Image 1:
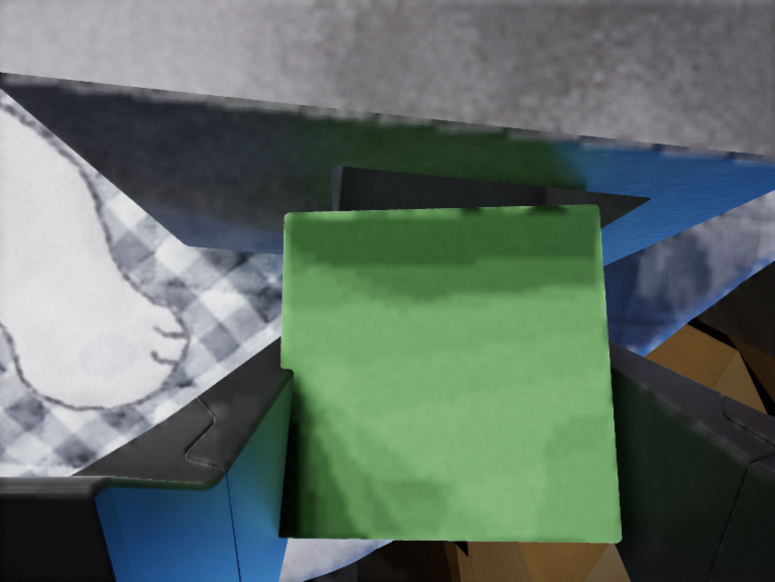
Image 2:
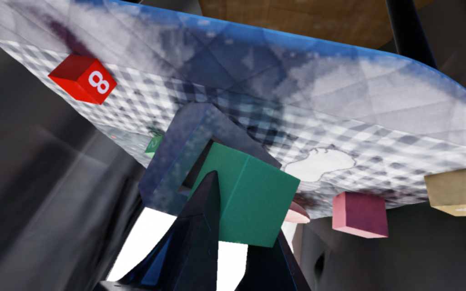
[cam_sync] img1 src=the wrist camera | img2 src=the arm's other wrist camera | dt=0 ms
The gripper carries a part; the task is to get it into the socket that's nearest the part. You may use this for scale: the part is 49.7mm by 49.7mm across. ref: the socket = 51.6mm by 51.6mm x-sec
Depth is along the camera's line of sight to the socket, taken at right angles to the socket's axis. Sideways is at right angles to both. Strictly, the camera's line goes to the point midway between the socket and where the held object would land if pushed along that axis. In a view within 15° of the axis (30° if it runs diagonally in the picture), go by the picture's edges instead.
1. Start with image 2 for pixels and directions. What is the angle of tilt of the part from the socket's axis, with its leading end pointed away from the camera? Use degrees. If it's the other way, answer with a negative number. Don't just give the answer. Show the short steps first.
If it were straight, the part would be seen about 39° from end-on
It's seen about 34° from end-on
Its tail end leans 39 - 34 = 5° toward the camera, so its leading end points away from the camera
Final answer: 5

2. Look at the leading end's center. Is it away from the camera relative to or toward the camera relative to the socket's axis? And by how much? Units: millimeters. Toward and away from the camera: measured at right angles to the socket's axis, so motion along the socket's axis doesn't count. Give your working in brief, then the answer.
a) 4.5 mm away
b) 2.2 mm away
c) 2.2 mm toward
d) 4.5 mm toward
Image 2: leading end at [225, 179], socket at [218, 175]
Image 1: leading end at [436, 245], socket at [461, 226]
Let g be the gap along the axis, d the offset away from image 2's camera, and s the offset downward in image 2
s ≈ -0.5 mm
In image 2 it looks 6.3 mm out along the axis: 0.59 g + 0.81 d = 6.3
In image 1 it looks 4.1 mm out along the axis: 0.96 g - 0.07 d - 0.27 s = 4.1
Solving: g = 4.5 mm, d = 4.5 mm
Final answer: a

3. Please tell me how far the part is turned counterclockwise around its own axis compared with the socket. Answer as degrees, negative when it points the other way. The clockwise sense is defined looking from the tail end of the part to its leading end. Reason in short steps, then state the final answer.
Across its leading end, its midline runs from [213, 206] to [237, 152]
Matched to the socket, that would run from [209, 205] to [240, 154]
So it's rolled about 8° counterclockwise
Final answer: 8

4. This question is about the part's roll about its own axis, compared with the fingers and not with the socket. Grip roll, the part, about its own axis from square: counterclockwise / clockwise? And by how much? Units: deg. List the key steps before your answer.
Across its leading end, its midline runs from [213, 206] to [237, 152]
Square in the fingers, that would run from [210, 205] to [239, 154]
So it's rolled about 6° counterclockwise
Final answer: Counterclockwise, 6°
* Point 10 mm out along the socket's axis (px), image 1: [458, 274]
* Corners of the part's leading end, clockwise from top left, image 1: [283, 211], [600, 202], [539, 268], [334, 272]
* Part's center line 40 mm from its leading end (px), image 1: [440, 451]
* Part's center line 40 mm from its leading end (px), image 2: [253, 199]
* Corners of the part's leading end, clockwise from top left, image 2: [213, 141], [257, 162], [235, 212], [186, 200]
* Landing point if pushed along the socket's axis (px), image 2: [222, 177]
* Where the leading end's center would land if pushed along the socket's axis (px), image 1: [438, 224]

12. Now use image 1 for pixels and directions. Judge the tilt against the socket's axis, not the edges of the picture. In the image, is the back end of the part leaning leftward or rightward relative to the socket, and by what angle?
Rightward, 5°

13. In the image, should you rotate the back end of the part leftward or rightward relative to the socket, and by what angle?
Leftward, 5°
